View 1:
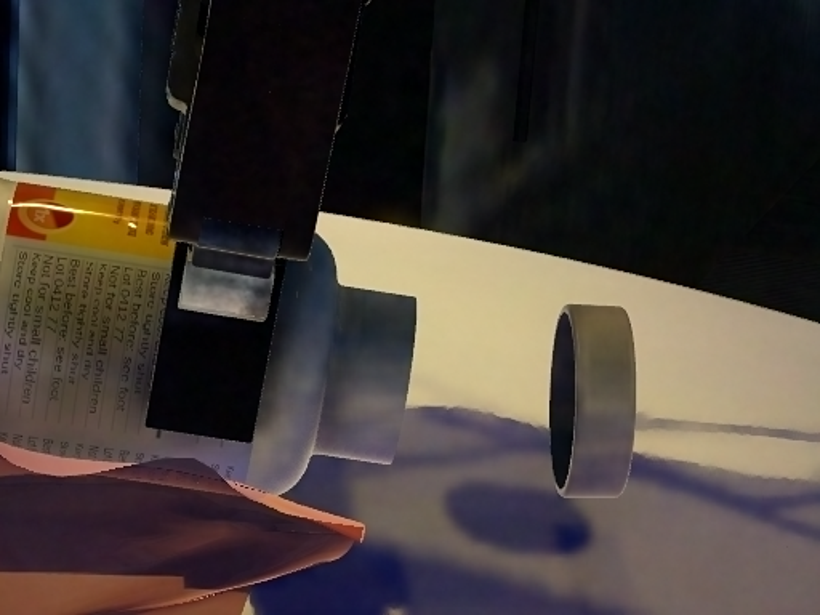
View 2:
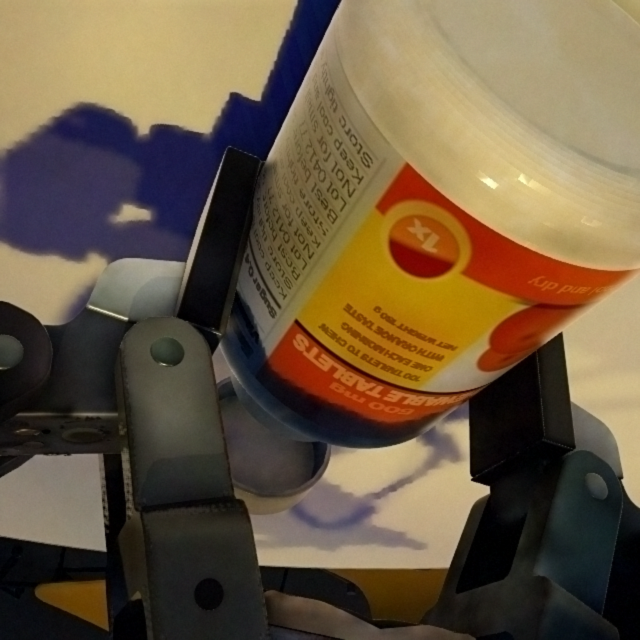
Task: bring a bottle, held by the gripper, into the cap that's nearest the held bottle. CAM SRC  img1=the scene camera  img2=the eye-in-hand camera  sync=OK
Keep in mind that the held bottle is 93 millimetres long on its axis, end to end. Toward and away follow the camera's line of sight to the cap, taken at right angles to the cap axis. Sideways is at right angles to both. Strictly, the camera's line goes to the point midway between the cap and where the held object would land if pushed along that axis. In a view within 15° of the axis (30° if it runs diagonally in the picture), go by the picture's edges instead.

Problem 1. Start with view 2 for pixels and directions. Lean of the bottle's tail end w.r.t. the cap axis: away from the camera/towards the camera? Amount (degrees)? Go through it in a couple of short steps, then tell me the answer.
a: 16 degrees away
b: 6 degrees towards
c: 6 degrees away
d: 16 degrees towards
If it were straight, the bottle would be seen about 41° from end-on
It's seen about 35° from end-on
Its tail end leans 41 - 35 = 6° towards the camera, so its leading end points away from the camera
Answer: b
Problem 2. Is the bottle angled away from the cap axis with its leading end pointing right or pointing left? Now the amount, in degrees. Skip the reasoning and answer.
left, 5 degrees
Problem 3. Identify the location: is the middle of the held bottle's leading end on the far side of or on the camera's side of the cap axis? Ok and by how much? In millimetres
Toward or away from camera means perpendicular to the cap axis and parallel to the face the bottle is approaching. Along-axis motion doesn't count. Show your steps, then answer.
View 2: leading end at [299, 372], cap at [266, 430]
View 1: leading end at [402, 380], cap at [562, 400]
Let g be the gap along the axis, d the offset away from view 2's camera, and s the offset to the right in view 2
s ≈ -0.5 mm
In view 2 it looks 15.6 mm out along the axis: 0.57 g + 0.82 d = 15.6
In view 1 it looks 32.8 mm out along the axis: 0.99 g + 0.09 d + 0.11 s = 32.8
Solving: g = 33.6 mm, d = -4.3 mm
Answer: camera's side, 4.3 mm
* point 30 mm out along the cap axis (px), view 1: [417, 397]
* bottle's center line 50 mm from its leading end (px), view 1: [159, 343]
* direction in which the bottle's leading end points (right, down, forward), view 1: [0.98, 0.15, 0.08]
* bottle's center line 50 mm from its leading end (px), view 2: [403, 246]
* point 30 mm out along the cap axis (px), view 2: [303, 370]
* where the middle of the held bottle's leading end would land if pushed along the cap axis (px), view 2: [257, 441]
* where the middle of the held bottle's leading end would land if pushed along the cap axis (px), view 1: [565, 384]
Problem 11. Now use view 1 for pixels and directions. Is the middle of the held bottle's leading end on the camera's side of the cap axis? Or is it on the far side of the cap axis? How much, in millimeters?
camera's side, 3.1 mm
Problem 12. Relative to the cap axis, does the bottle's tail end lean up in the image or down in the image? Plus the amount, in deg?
up, 7 degrees
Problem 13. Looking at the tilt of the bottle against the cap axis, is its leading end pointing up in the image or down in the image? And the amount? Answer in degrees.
down, 7 degrees
